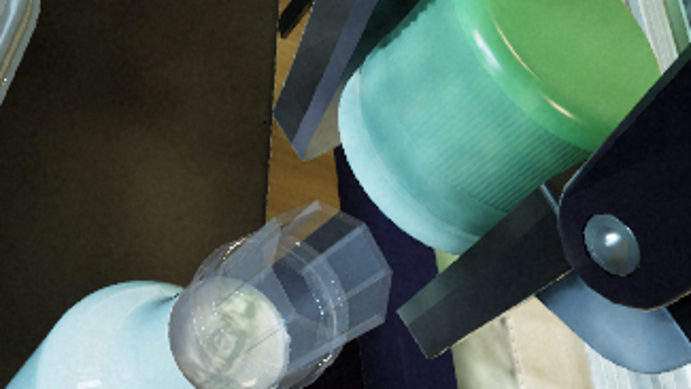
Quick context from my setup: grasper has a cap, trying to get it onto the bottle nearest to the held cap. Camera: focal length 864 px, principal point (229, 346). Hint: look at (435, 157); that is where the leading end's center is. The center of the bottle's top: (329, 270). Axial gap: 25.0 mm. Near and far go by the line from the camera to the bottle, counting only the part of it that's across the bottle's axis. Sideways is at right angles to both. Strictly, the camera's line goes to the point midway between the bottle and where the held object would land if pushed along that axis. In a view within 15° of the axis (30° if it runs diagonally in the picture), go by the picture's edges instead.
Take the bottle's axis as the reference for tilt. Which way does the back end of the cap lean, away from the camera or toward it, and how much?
Away from the camera, 5 degrees.
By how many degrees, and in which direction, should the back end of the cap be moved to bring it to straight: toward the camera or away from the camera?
5°, toward the camera
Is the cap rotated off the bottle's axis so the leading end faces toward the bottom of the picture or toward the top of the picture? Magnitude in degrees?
down, 5 degrees
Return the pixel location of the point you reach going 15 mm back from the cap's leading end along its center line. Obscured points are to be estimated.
(531, 68)
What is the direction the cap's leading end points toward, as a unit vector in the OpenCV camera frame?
[-0.43, 0.40, 0.81]
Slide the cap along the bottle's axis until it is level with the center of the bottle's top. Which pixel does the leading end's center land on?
(319, 245)
